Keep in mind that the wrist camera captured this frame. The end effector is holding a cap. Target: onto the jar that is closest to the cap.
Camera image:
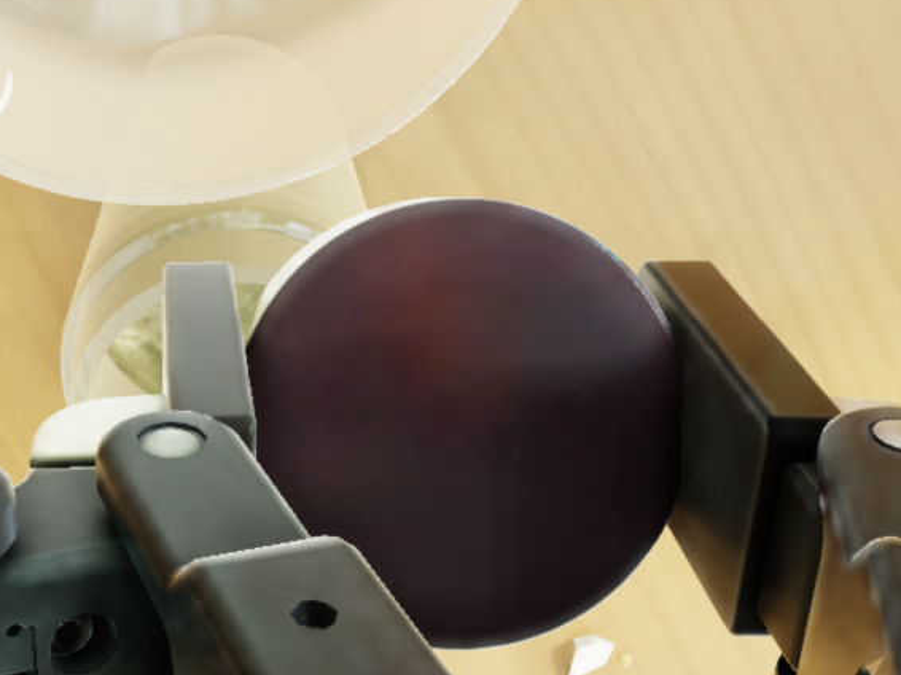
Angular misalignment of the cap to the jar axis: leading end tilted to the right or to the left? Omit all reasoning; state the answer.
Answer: Left
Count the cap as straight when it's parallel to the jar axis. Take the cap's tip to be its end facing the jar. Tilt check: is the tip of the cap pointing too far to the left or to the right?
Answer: left
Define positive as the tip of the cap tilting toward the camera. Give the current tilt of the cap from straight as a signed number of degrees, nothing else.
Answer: -21
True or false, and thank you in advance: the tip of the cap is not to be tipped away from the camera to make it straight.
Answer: True
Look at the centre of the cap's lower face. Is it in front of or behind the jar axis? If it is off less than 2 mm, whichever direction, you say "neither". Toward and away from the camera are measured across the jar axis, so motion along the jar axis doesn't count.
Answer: In front
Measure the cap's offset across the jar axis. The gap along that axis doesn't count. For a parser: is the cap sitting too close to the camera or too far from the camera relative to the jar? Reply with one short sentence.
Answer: It is too close to the camera.
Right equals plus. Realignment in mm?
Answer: -21.3 mm
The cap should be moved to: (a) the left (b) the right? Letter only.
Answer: a
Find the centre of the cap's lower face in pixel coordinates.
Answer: [438, 411]
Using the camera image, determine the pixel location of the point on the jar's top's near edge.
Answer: [203, 267]
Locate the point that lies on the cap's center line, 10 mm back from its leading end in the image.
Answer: [457, 424]
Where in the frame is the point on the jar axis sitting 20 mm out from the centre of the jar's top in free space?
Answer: [245, 517]
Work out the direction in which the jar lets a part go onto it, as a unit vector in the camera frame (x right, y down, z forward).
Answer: [0.05, -0.44, 0.90]
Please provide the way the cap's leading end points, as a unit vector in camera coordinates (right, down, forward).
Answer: [0.03, -0.07, 1.00]
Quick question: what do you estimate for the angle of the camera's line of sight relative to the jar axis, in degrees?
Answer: 30 deg
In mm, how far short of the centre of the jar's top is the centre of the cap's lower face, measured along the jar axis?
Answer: 12.1 mm
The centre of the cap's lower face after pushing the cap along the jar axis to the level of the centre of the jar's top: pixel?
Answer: [421, 357]
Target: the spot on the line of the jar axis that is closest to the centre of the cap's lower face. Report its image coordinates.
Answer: [242, 476]
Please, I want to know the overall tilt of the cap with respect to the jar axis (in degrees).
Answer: 22 deg
